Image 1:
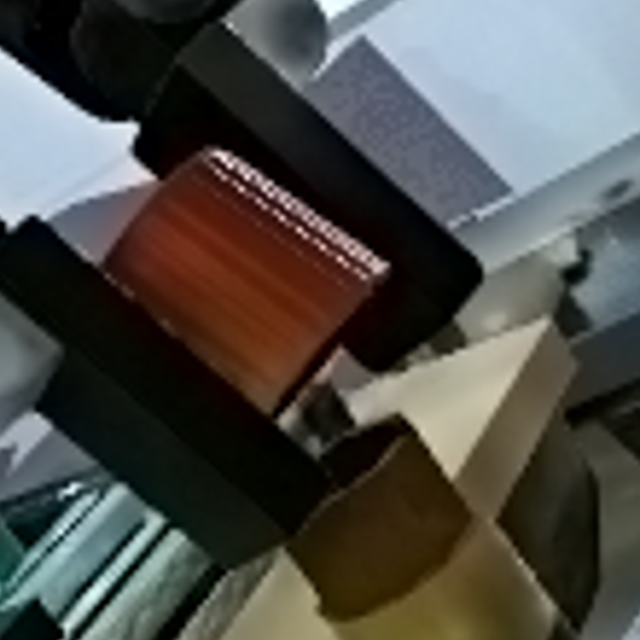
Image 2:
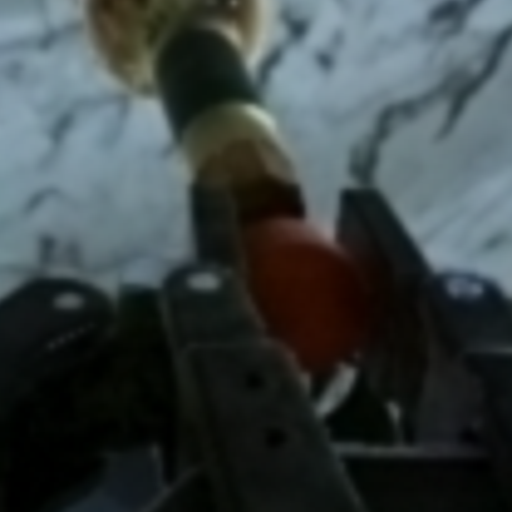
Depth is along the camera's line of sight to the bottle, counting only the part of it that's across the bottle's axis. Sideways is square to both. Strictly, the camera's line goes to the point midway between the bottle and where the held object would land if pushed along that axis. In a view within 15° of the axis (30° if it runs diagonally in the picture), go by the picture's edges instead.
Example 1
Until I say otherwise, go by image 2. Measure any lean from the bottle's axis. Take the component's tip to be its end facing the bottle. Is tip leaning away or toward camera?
away
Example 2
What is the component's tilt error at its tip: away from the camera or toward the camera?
The tip is off by 23.3° away from the camera.
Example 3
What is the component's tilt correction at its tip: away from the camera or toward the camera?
The tip needs 23.3° toward the camera.
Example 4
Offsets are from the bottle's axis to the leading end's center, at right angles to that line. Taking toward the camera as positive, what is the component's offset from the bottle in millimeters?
-6.0 mm
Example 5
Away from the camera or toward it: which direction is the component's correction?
Toward the camera.
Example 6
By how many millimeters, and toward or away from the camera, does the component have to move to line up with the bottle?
6.0 mm toward the camera.
